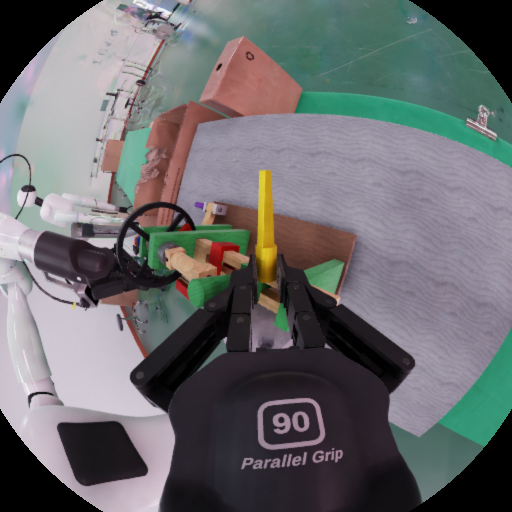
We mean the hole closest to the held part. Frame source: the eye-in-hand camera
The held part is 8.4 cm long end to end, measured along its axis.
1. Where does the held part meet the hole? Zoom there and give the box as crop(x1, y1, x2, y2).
crop(130, 210, 340, 420)
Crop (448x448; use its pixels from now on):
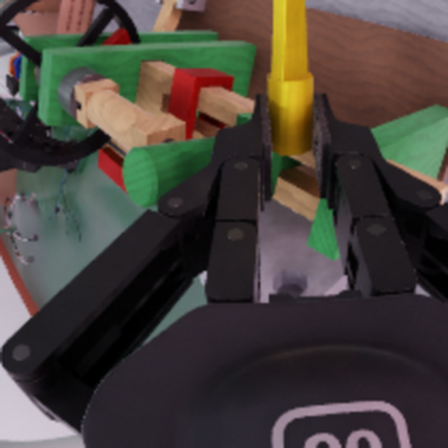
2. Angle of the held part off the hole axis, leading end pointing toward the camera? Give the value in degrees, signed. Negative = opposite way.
11
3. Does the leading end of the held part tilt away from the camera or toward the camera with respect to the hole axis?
Toward
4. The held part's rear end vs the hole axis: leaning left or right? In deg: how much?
0 degrees
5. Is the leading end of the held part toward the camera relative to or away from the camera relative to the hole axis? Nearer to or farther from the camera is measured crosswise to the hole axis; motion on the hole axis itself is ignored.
Away
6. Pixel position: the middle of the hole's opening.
(290, 283)
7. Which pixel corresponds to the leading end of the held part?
(290, 146)
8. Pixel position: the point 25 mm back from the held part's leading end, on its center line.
(290, 83)
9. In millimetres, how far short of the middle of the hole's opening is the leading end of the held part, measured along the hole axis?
81.2 mm
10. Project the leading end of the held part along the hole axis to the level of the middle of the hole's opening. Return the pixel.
(290, 277)
